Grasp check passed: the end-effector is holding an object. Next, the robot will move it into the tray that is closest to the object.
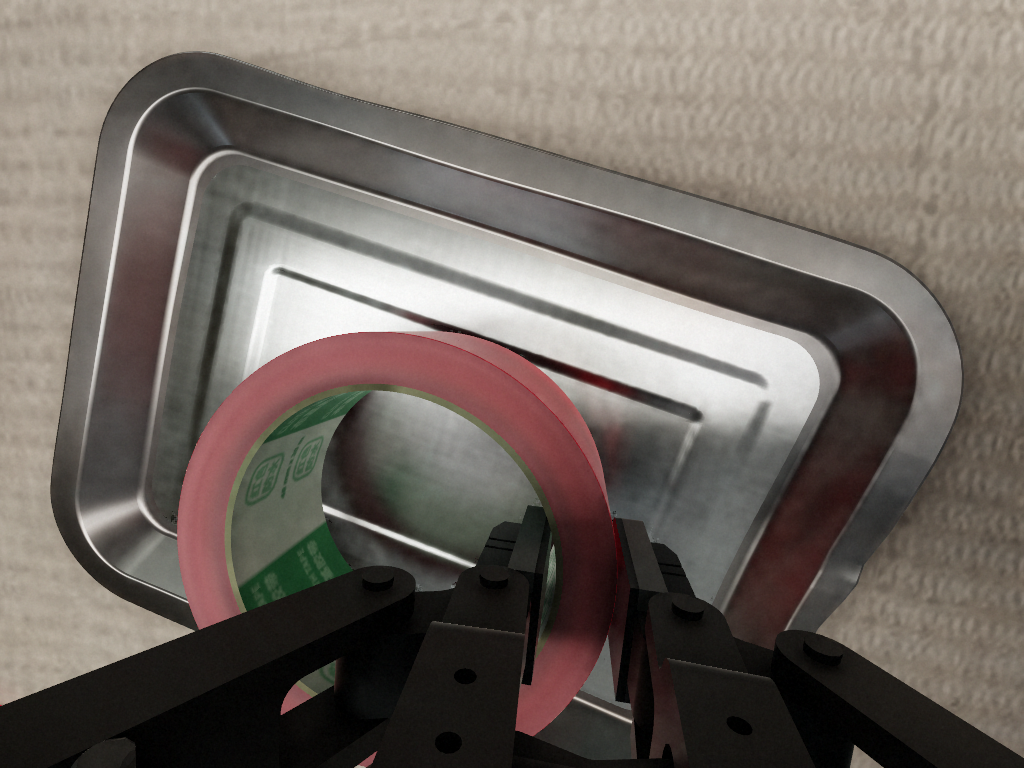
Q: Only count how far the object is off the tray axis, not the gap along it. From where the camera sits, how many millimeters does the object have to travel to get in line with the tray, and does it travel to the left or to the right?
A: 3.4 mm, to the left

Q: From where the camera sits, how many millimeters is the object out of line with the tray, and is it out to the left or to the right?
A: 3.4 mm, to the right

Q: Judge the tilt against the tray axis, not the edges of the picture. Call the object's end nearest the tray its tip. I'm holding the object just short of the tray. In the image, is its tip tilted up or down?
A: Down

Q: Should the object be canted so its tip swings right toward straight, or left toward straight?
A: Right

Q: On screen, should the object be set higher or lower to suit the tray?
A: higher
